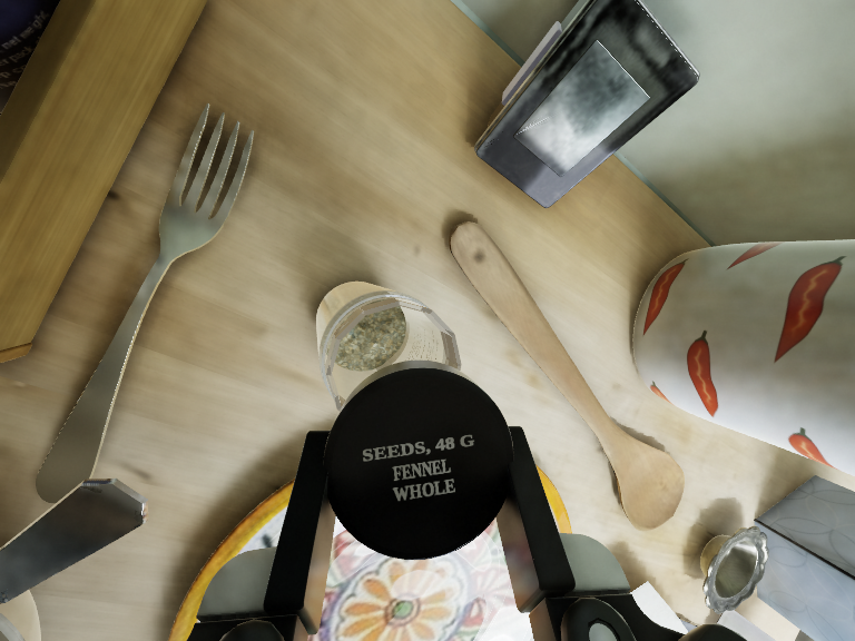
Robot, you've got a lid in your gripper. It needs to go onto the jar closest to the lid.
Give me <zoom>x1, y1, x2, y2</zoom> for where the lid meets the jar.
<zoom>180, 201, 620, 641</zoom>
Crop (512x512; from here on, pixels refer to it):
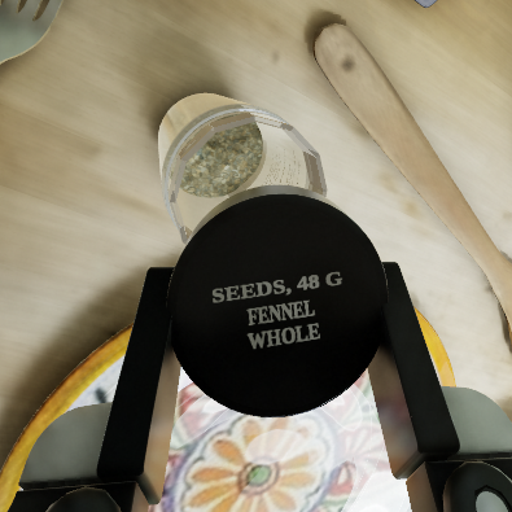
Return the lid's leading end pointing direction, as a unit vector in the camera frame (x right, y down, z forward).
[-0.09, -0.01, 1.00]
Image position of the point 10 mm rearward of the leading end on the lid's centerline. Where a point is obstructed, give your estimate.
(279, 300)
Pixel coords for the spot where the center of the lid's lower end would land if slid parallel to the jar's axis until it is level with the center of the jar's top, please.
(264, 262)
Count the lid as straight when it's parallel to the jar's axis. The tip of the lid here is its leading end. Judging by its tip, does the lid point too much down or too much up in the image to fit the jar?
down
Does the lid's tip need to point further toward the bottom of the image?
No
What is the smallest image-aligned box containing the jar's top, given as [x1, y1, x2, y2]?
[171, 118, 325, 271]
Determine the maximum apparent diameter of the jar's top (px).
160
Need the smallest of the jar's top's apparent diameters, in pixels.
146
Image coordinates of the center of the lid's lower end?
(276, 282)
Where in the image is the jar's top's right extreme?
(326, 189)
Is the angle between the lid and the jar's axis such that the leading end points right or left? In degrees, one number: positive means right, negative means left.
13
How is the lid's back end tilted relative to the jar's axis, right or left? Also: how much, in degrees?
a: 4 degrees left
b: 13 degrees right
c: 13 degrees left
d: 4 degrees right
c
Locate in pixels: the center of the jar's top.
(253, 196)
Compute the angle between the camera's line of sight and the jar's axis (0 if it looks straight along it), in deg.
22
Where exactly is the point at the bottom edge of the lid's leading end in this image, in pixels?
(277, 380)
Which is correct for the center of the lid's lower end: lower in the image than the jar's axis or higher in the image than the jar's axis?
lower
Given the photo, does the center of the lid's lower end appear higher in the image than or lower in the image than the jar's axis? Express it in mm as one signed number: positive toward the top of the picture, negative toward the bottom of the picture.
-19
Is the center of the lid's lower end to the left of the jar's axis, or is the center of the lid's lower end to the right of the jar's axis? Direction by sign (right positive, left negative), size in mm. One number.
3
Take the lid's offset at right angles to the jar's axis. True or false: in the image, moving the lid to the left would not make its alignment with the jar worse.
True
